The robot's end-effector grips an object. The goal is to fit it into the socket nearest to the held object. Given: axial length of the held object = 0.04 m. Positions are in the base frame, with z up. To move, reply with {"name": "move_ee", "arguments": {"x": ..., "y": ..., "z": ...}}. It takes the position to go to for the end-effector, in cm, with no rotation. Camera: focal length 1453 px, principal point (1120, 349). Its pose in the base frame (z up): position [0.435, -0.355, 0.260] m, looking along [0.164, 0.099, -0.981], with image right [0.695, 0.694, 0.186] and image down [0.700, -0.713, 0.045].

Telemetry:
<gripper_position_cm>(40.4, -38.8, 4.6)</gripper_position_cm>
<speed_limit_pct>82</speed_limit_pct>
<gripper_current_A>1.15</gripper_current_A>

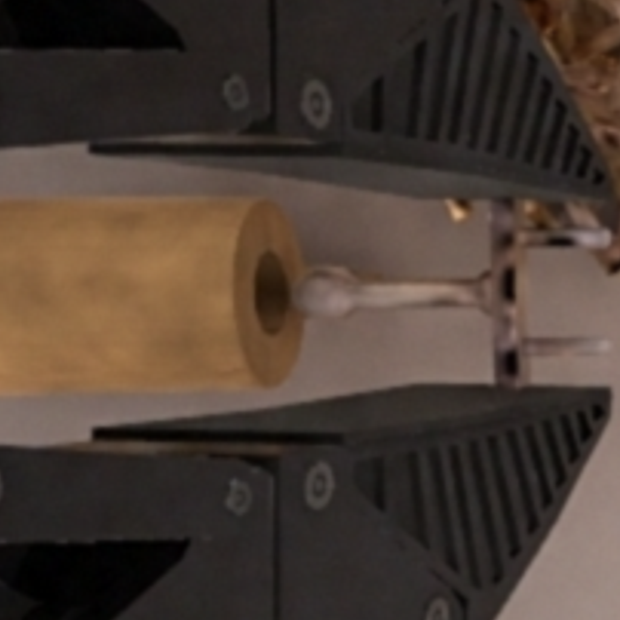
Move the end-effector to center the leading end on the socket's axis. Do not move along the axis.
{"name": "move_ee", "arguments": {"x": 40.4, "y": -38.8, "z": 4.8}}

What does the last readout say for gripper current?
1.15 A

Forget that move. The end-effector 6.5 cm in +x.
{"name": "move_ee", "arguments": {"x": 46.9, "y": -38.8, "z": 4.6}}
